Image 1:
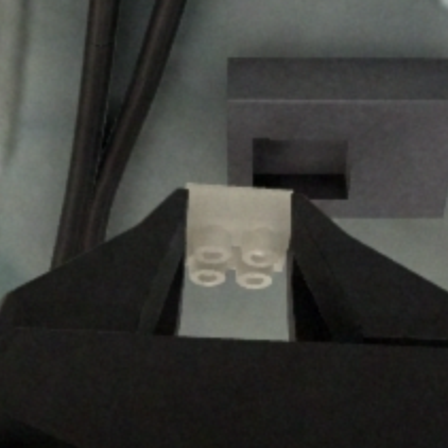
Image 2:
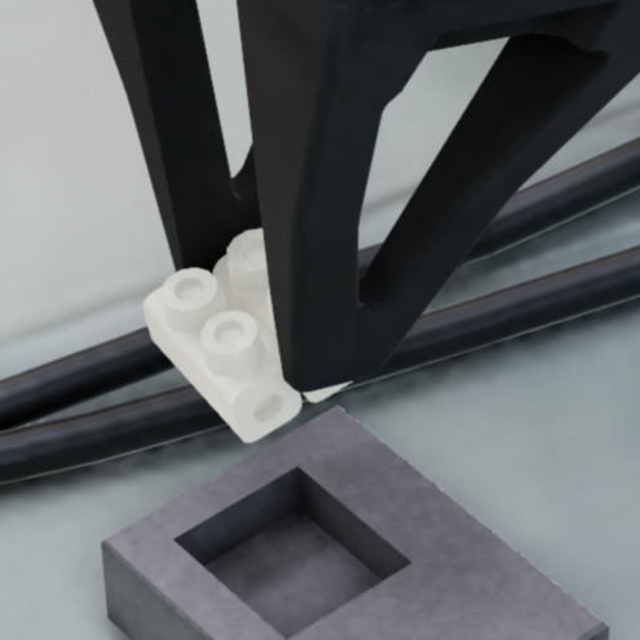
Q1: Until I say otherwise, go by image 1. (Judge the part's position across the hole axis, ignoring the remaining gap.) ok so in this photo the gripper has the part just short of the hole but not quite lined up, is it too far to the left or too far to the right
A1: too far to the left

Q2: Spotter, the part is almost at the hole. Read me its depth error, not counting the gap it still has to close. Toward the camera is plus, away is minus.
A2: +9.5 mm

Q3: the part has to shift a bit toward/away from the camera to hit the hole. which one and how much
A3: away, 9.5 mm

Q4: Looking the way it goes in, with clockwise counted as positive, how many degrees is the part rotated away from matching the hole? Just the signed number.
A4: +7

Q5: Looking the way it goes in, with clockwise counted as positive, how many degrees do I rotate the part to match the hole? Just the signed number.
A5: -7

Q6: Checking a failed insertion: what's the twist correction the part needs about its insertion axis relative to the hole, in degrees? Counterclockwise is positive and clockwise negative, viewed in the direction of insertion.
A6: 7°

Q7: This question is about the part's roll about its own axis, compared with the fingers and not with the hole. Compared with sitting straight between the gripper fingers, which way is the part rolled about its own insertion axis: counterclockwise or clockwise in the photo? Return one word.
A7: clockwise

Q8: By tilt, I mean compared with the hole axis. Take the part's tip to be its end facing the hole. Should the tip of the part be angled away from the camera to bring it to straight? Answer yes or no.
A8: yes
